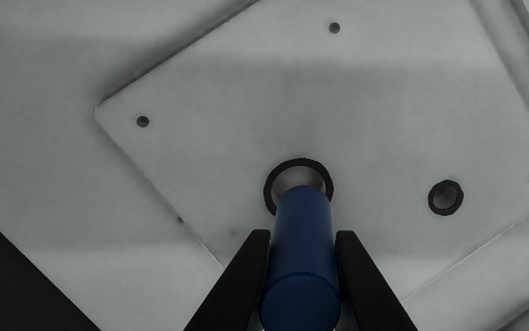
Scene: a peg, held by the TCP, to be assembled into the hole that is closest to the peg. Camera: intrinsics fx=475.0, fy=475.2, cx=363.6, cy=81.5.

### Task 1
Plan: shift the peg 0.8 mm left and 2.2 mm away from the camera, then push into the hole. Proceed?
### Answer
No. That move goes the wrong way. Swing the peg's rear end 4° right and 5° away from the camera, pivoting on its leading end. Shift the peg 0.8 mm left and 2.2 mm toward the camera. Then guide it straight in.
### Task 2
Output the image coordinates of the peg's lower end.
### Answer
[303, 210]
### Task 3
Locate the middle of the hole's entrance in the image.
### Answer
[298, 191]
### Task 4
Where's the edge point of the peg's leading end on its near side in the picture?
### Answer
[300, 184]
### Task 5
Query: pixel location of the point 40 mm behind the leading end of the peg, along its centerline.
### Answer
[301, 284]
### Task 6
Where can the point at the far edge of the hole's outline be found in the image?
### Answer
[302, 216]
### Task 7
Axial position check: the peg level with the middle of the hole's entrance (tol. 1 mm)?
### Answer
No
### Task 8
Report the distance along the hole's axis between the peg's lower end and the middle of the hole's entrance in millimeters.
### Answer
8.6 mm
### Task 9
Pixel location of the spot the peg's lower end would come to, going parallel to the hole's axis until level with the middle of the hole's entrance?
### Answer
[302, 197]
